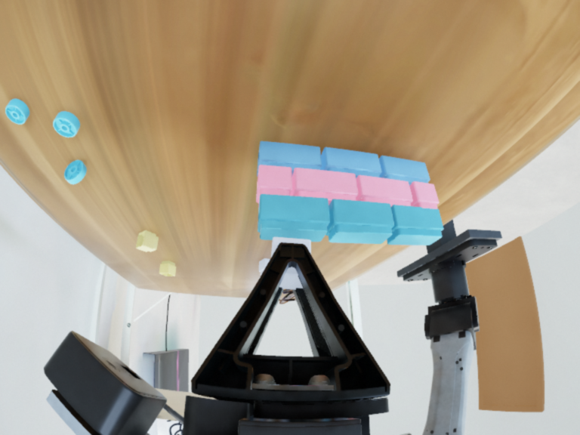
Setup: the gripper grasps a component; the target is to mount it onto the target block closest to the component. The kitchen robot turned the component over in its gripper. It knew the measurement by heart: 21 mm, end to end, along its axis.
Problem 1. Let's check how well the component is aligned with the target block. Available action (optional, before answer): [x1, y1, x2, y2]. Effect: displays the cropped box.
[200, 180, 350, 330]
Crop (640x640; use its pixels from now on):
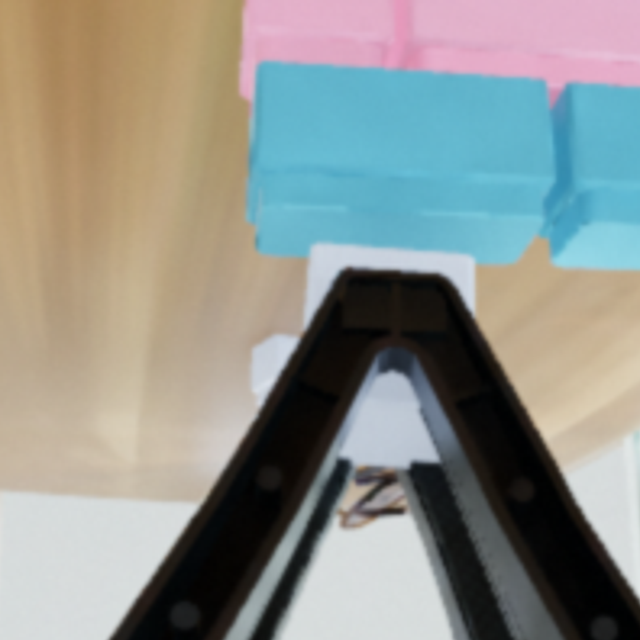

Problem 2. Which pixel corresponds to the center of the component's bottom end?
[386, 292]

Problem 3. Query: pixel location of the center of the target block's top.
[397, 238]

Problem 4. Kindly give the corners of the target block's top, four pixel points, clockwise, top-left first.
[260, 205], [549, 218], [515, 266], [253, 256]

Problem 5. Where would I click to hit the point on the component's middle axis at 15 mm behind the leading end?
[382, 394]

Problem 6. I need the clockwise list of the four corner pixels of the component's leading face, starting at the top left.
[310, 240], [475, 253], [453, 338], [305, 327]

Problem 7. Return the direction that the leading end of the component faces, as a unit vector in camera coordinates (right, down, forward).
[0.03, -0.76, 0.64]

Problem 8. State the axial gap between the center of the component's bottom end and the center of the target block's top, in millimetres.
9.2

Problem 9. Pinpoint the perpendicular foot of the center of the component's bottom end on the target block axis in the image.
[398, 303]

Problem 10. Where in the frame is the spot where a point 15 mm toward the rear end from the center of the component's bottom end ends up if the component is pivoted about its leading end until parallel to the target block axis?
[388, 405]

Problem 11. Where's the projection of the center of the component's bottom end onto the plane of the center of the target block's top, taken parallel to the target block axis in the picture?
[384, 226]

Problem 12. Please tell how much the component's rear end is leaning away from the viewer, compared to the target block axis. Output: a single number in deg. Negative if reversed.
-14

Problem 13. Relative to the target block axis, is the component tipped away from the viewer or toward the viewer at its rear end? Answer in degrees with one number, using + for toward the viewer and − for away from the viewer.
14

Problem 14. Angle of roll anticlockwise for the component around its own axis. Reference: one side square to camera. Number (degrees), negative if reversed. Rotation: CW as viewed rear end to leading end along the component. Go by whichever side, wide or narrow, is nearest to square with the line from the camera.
-4

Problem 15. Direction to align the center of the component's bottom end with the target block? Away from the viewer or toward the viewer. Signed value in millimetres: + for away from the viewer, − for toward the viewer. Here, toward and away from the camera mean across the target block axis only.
4.2

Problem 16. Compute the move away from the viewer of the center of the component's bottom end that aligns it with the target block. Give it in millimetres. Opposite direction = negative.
4.2

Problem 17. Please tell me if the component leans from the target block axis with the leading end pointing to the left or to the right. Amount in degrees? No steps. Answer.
3° right

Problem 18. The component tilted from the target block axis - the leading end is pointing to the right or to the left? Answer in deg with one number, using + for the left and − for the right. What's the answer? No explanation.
-3

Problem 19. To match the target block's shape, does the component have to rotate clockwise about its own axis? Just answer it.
Yes

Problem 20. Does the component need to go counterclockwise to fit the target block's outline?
No
